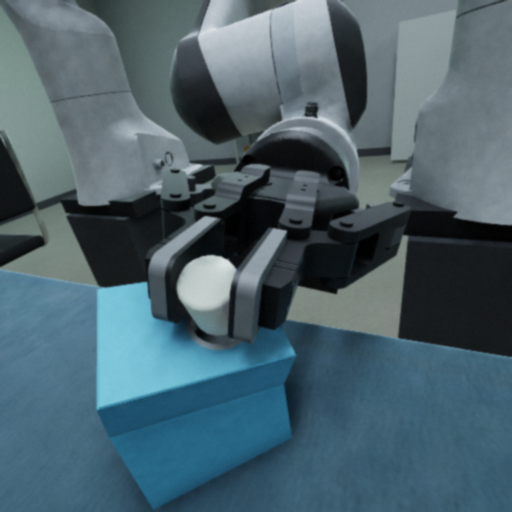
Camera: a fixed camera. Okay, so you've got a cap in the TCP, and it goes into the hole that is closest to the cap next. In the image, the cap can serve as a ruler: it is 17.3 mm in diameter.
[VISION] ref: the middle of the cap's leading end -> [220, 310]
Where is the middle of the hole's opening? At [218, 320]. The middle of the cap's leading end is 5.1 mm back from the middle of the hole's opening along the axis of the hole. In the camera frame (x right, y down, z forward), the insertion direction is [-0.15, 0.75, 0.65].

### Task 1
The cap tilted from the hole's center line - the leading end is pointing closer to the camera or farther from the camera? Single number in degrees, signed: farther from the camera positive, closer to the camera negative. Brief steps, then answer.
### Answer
Leading end at [220, 310]
20 mm back along its center line: [207, 283]
If it were straight, that would be at [225, 267]
The difference has a component of 14.0 px closer to the camera
At about 2.48 px/mm, that's 14.0 / 2.48 = 5.6 mm
Its back end leans asin(5.6 / 20) = 16° that way, so its leading end points farther from the camera
Answer: 16
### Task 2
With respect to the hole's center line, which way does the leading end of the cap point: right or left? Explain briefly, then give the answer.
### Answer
Leading end at [220, 310]
20 mm back along its center line: [207, 283]
If it were straight, that would be at [225, 267]
The difference has a component of 15.4 px left
At about 3.53 px/mm, that's 15.4 / 3.53 = 4.4 mm
Its back end leans asin(4.4 / 20) = 13° that way, so its leading end points right
Answer: right
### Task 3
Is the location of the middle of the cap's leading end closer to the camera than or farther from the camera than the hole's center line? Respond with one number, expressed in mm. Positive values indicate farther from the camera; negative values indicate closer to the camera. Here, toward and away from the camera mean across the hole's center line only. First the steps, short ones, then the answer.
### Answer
Leading end at [220, 310], hole at [218, 320]
Gap along the axis ≈ 5.1 mm
Pushed straight in, it lands at [219, 320]
Its miss has a component of 0.8 px farther from the camera
Scale that way ≈ 2.38 px/mm
Offset = 0.8 / 2.38 = 0.3 mm
Answer: 0.3
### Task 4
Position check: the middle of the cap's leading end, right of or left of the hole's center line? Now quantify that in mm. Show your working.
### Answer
Leading end at [220, 310], hole at [218, 320]
Gap along the axis ≈ 5.1 mm
Pushed straight in, it lands at [219, 320]
Its miss has a component of 1.0 px right
Scale that way ≈ 2.92 px/mm
Offset = 1.0 / 2.92 = 0.3 mm
Answer: 0.3 mm right
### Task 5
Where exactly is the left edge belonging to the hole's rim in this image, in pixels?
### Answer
[191, 318]
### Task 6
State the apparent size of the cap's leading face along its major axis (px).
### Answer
53
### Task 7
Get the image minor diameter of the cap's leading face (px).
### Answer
47
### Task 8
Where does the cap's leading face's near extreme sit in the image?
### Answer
[219, 336]
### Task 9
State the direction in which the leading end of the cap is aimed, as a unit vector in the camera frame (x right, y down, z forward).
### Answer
[0.08, 0.54, 0.84]
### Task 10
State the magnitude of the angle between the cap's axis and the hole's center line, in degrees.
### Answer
21
